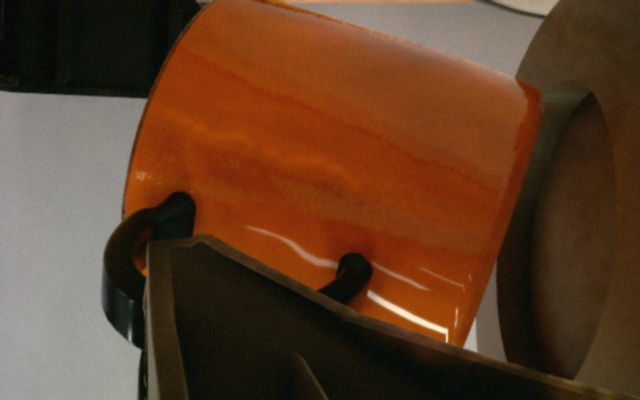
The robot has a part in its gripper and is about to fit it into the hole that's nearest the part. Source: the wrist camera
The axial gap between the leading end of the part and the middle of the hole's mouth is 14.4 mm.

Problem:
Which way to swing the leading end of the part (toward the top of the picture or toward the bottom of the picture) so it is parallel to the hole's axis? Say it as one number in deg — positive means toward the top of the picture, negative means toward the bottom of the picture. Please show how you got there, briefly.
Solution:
Leading end at (496, 240)
50 mm back along its center line: (322, 180)
If it were straight, that would be at (310, 220)
The difference has a component of 42.1 px toward the top of the picture
At about 3.69 px/mm, that's 42.1 / 3.69 = 11.4 mm
Its tail end leans asin(11.4 / 50) = 13° that way, so its leading end points toward the bottom of the picture
Final answer: +13

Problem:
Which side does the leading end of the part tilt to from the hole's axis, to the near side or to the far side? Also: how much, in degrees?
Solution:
14° to the near side

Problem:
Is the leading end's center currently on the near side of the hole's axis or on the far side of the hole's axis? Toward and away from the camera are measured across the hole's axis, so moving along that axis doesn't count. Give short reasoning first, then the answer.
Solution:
Leading end at (496, 240), hole at (544, 238)
Gap along the axis ≈ 14.4 mm
Pushed straight in, it lands at (549, 246)
Its miss has a component of 6.1 px to the near side
Scale that way ≈ 1.31 px/mm
Offset = 6.1 / 1.31 = 4.7 mm
Final answer: near side
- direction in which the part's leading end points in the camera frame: [0.92, 0.32, -0.20]
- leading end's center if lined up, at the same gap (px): (492, 233)
